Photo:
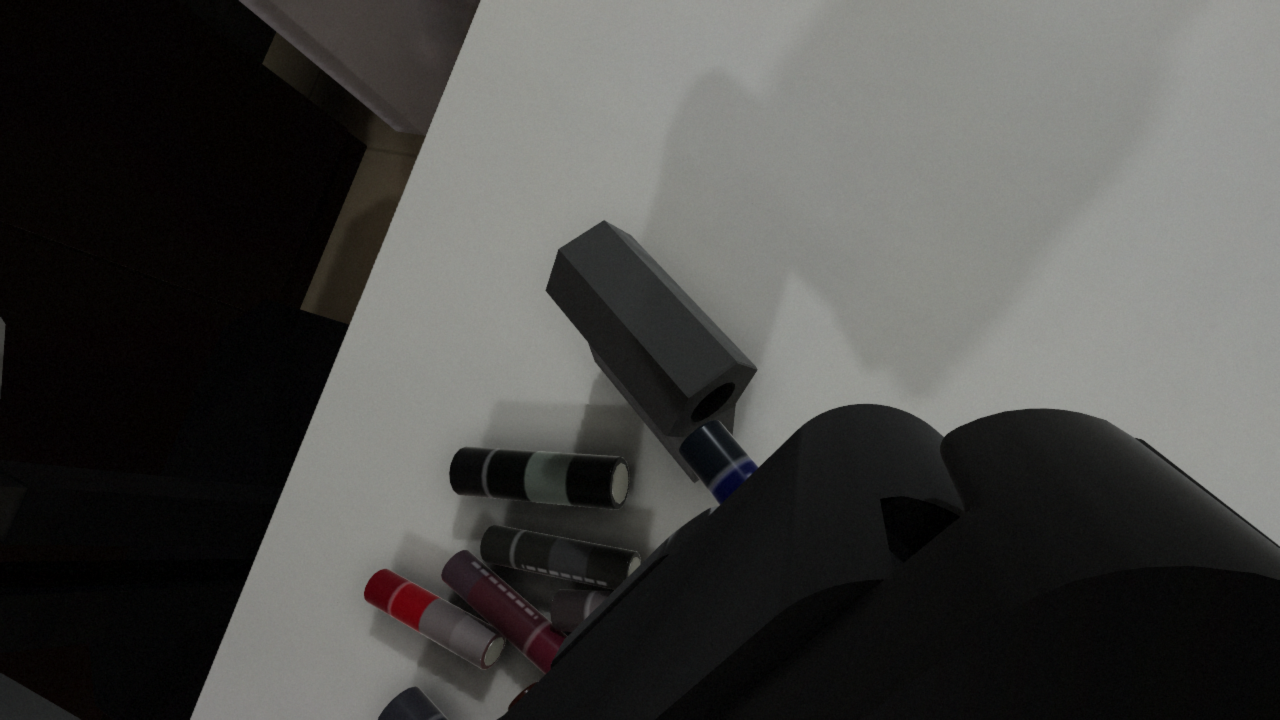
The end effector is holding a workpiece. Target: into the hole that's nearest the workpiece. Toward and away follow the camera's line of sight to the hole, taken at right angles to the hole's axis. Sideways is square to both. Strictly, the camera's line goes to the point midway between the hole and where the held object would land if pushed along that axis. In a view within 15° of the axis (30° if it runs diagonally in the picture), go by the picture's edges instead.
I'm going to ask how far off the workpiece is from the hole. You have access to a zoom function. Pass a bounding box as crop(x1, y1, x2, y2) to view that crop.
crop(610, 330, 800, 520)
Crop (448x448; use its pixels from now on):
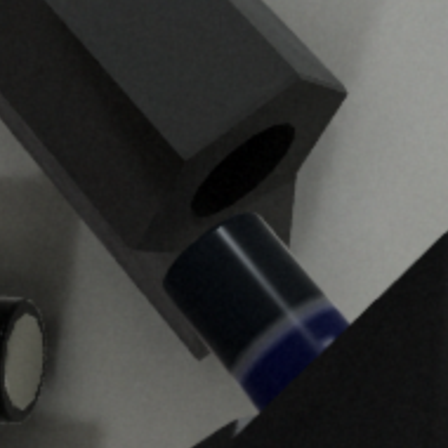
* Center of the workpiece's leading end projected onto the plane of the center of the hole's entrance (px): x=178, y=215
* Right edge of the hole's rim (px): x=294, y=126
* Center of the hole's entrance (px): x=243, y=171
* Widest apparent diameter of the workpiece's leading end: 123 px
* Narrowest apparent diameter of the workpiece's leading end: 37 px
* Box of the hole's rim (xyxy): [190, 122, 294, 217]
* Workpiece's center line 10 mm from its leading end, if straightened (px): x=277, y=331
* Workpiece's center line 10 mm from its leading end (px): x=276, y=332

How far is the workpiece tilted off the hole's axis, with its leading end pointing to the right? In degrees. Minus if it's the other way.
0.8
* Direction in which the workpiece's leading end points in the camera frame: [-0.58, -0.70, 0.42]
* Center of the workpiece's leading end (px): x=201, y=241

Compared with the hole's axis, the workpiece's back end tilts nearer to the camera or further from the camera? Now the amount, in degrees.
0.1° further
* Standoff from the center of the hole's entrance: 3 mm
